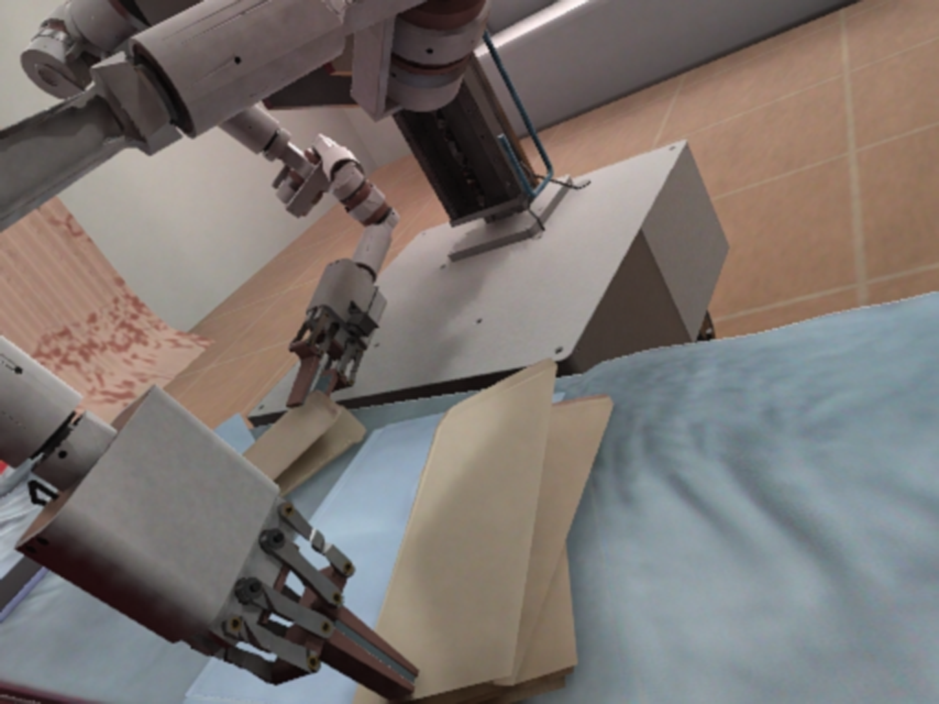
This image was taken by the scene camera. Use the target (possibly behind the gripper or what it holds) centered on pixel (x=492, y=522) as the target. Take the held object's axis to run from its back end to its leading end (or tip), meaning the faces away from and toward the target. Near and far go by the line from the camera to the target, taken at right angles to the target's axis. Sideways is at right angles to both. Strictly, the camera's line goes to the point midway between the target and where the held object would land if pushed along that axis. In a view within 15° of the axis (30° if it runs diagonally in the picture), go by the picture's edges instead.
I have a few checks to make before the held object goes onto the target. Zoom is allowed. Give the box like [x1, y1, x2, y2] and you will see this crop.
[180, 154, 730, 704]
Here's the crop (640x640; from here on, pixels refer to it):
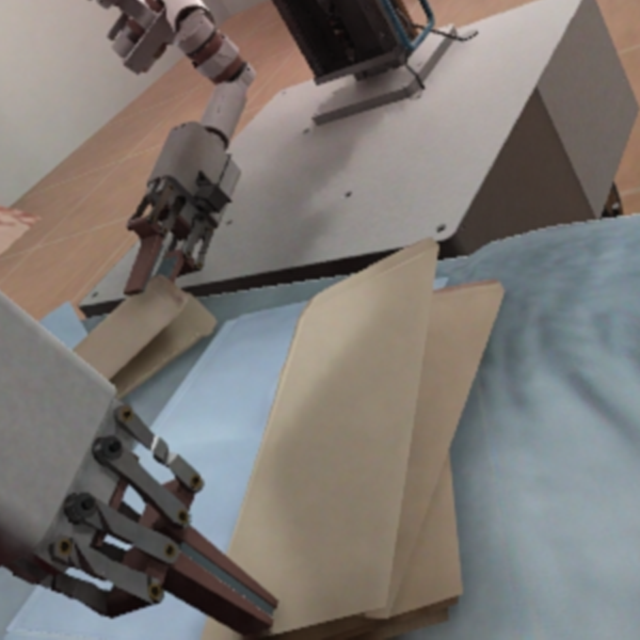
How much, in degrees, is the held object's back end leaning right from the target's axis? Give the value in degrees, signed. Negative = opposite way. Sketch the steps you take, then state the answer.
Leading end at (335, 418)
10 mm back along its center line: (323, 408)
If it were straight, that would be at (326, 405)
The difference has a component of 4.0 px left
At about 1.83 px/mm, that's 4.0 / 1.83 = 2.2 mm
Its back end leans asin(2.2 / 10) = 13° that way, so its leading end points right
Final answer: -13
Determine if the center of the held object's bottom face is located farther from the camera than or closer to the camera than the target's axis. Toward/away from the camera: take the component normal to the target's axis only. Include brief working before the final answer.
Leading end at (335, 418), target at (363, 428)
Gap along the axis ≈ 26.3 mm
Pushed straight on, it lands at (357, 451)
Its miss has a component of 15.2 px closer to the camera
Scale that way ≈ 1.02 px/mm
Offset = 15.2 / 1.02 = 14.9 mm
Final answer: closer
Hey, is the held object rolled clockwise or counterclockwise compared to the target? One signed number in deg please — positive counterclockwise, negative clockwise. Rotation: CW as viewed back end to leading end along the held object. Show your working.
Across its leading end, its midline runs from (287, 624) to (368, 275)
Matched to the target, that would run from (264, 628) to (385, 267)
So it's rolled about 7° counterclockwise
Final answer: 7
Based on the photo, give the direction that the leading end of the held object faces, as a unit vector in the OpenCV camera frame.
[0.65, 0.65, 0.39]
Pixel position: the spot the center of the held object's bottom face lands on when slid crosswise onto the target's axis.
(342, 396)
